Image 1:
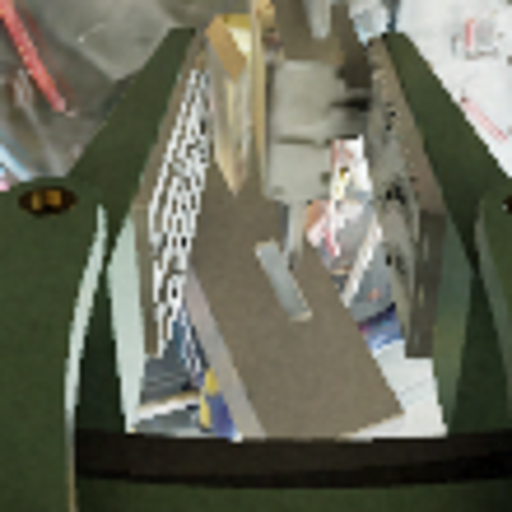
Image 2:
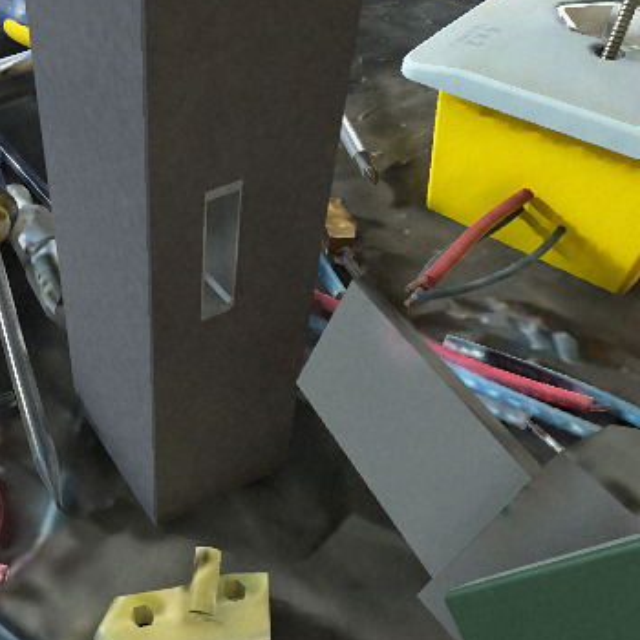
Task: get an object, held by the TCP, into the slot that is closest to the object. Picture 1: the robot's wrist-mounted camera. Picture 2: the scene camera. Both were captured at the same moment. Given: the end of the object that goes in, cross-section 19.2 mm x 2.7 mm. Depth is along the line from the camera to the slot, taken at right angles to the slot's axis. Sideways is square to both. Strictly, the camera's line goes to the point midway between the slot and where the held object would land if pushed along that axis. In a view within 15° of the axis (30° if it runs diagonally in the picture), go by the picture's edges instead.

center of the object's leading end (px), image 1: [287, 241]
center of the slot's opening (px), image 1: [282, 280]
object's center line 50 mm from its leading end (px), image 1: [298, 69]
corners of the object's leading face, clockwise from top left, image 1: [276, 212], [286, 211], [298, 271], [288, 272]
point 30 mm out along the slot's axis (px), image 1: [287, 210]
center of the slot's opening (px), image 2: [220, 254]
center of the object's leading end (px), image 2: [326, 329]
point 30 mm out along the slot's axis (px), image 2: [351, 386]
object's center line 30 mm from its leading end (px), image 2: [493, 524]
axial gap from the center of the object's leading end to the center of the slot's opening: 2.28 cm
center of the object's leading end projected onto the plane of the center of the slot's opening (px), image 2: [227, 234]
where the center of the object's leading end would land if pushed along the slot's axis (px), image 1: [283, 291]
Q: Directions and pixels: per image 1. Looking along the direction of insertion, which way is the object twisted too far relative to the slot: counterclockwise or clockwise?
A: clockwise
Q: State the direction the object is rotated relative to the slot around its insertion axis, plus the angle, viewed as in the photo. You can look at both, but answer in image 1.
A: clockwise, 14°
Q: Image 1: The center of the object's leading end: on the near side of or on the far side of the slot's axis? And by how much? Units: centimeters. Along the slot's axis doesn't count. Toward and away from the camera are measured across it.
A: near side, 0.35 cm
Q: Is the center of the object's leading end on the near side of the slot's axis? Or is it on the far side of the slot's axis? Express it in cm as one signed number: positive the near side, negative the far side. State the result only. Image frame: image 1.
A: 0.35
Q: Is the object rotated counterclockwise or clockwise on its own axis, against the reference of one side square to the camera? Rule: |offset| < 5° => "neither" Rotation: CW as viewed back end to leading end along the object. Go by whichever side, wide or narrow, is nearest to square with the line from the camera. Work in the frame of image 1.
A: counterclockwise
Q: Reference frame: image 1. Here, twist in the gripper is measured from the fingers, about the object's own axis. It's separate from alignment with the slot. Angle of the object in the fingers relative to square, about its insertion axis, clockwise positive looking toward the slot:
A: -9°
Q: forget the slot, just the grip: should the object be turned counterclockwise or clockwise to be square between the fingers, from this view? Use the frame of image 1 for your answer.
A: clockwise
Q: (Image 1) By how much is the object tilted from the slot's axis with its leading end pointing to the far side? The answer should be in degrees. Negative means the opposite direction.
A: -6
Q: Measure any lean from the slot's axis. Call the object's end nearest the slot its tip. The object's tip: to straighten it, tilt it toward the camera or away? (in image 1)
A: Away, by 6°.
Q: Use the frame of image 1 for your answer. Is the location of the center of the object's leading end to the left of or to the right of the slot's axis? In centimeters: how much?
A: right, 0.04 cm
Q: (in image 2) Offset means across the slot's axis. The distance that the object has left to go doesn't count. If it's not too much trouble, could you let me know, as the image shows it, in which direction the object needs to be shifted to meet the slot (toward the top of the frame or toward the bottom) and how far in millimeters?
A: Toward the bottom of the frame, 2.9 mm
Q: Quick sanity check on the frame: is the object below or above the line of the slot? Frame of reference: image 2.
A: Above
